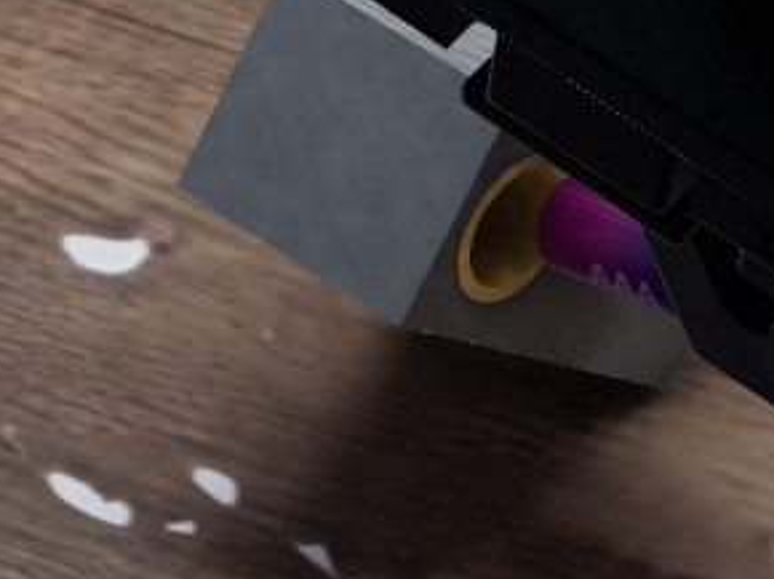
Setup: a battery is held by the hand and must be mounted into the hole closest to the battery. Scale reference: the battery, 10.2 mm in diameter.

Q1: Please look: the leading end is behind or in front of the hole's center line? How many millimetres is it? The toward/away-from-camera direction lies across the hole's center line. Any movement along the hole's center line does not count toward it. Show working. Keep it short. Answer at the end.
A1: Leading end at [563, 218], hole at [516, 228]
Gap along the axis ≈ 0.9 mm
Pushed straight in, it lands at [556, 213]
Its miss has a component of 26.3 px away from the viewer
Scale that way ≈ 5.25 px/mm
Offset = 26.3 / 5.25 = 5.0 mm
Answer: 5.0 mm behind

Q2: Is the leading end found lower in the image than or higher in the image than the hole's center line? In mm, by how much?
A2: 3.4 mm higher

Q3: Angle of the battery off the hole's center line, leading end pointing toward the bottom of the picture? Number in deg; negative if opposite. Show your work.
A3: Leading end at [563, 218]
10 mm back along its center line: [639, 248]
If it were straight, that would be at [634, 261]
The difference has a component of 14.1 px toward the top of the picture
At about 9.9 px/mm, that's 14.1 / 9.9 = 1.4 mm
Its rear end leans asin(1.4 / 10) = 8° that way, so its leading end points toward the bottom of the picture
Answer: 8
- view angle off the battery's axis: 56°
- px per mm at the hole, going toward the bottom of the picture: 9.9
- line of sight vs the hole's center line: 58°
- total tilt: 9°
